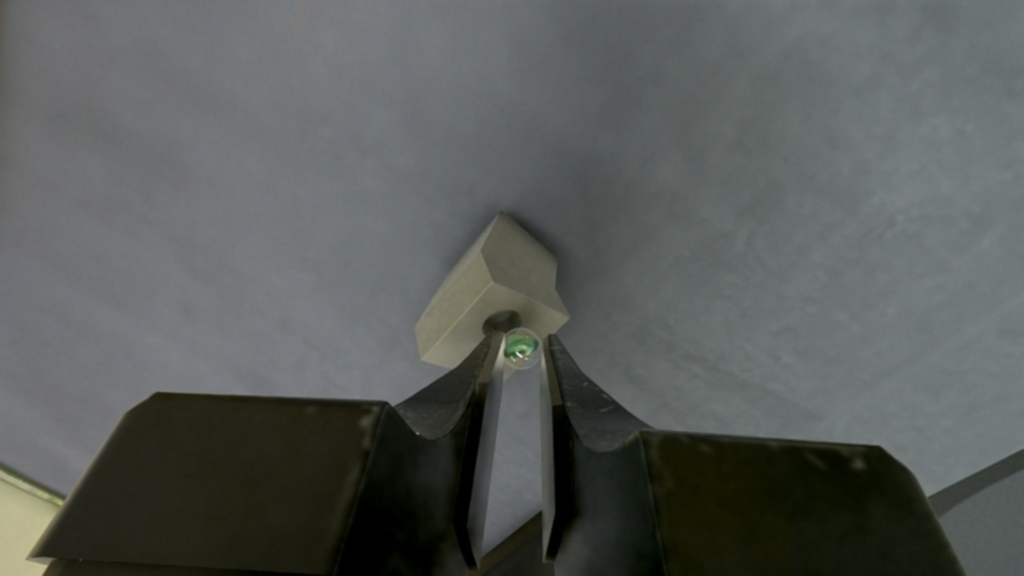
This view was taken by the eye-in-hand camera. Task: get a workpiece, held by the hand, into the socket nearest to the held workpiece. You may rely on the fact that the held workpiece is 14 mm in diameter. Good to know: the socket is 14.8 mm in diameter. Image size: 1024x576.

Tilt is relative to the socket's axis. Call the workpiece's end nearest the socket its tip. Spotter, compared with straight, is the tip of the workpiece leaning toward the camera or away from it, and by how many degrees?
Toward the camera, 9°
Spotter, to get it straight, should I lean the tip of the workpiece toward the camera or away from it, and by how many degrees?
Away from the camera, 9°
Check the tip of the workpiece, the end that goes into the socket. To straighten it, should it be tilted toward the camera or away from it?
Away from it
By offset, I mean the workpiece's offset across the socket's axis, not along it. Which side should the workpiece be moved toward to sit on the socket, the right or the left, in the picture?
left
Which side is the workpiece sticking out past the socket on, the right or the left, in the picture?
right
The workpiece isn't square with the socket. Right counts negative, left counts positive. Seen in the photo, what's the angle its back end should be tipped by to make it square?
-3°
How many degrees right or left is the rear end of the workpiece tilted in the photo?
3° left.
